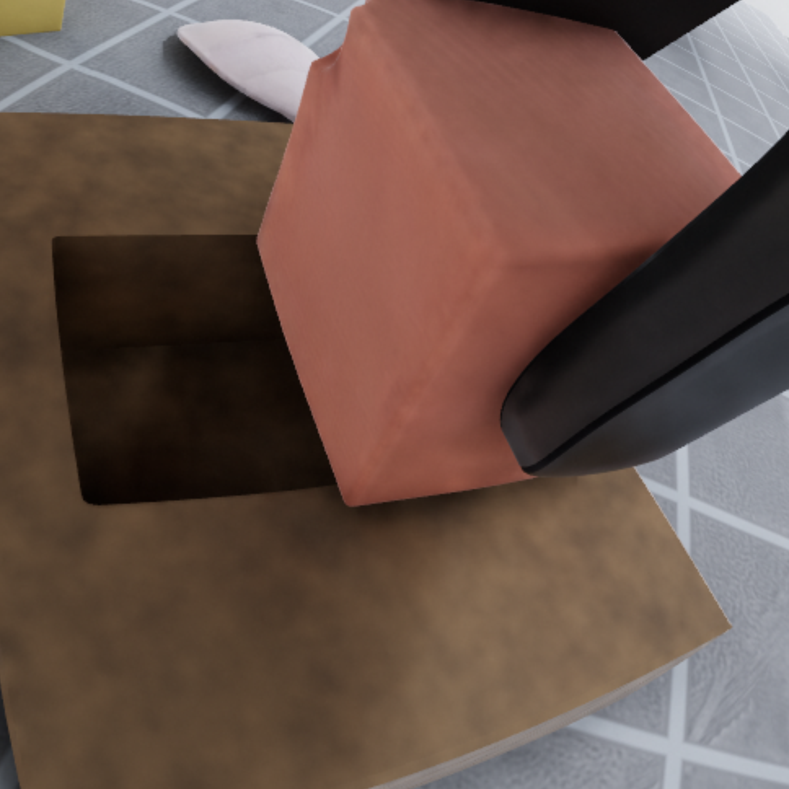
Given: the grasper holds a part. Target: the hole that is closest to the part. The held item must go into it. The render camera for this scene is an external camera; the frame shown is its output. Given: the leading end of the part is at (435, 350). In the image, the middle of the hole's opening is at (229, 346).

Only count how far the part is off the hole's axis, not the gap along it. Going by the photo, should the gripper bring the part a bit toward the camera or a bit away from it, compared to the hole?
A bit toward the camera, 8 mm.
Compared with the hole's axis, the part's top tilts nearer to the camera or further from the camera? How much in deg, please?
Nearer, 6 degrees
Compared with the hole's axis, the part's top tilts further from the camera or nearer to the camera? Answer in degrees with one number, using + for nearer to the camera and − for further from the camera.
6
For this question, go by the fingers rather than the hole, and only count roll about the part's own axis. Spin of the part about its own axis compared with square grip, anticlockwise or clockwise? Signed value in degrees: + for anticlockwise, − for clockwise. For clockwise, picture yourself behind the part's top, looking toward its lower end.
0
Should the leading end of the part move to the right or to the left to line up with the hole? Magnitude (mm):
Left, 22 mm
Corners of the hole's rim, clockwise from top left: (50, 235), (328, 235), (442, 467), (85, 515)
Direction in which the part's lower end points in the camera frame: [-0.31, 0.65, 0.70]
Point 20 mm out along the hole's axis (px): (269, 204)
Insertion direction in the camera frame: [-0.31, 0.72, 0.62]
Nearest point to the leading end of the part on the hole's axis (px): (237, 319)
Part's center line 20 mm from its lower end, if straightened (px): (507, 216)
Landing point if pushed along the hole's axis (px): (422, 374)
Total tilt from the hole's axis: 6 degrees
